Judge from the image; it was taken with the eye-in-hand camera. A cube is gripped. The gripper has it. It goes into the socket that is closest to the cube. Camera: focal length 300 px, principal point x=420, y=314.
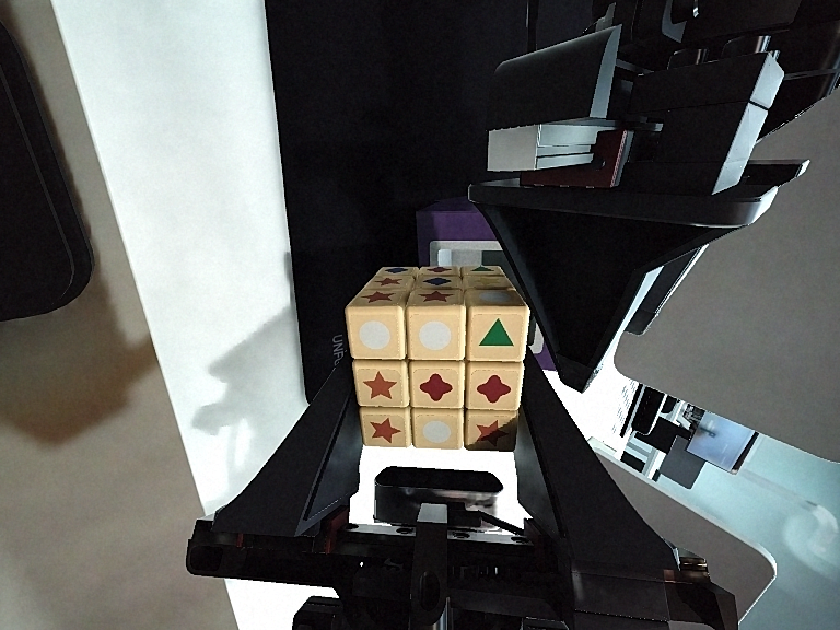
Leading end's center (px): x=439, y=320
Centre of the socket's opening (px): x=486, y=298
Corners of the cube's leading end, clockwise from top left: x=381, y=266, x=500, y=264, x=492, y=369, x=389, y=366
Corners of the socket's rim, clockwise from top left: x=437, y=249, x=545, y=251, x=533, y=346, x=440, y=336
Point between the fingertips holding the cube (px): x=437, y=319
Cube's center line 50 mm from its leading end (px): x=436, y=375
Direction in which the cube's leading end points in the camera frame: [0.09, -0.38, 0.92]
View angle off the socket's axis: 24°
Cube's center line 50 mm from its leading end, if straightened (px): x=405, y=380
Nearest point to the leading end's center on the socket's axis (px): x=477, y=328
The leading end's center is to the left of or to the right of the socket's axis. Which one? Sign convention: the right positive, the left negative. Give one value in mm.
-19
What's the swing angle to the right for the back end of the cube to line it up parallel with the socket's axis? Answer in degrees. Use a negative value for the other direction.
-11
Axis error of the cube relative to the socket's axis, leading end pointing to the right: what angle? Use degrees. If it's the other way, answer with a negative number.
-11
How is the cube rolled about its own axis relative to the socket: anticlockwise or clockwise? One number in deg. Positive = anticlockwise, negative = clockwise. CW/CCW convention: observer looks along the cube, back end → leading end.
-1
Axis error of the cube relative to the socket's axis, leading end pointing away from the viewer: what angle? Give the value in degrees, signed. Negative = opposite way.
8
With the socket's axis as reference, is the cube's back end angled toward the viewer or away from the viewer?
Toward
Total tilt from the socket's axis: 14°
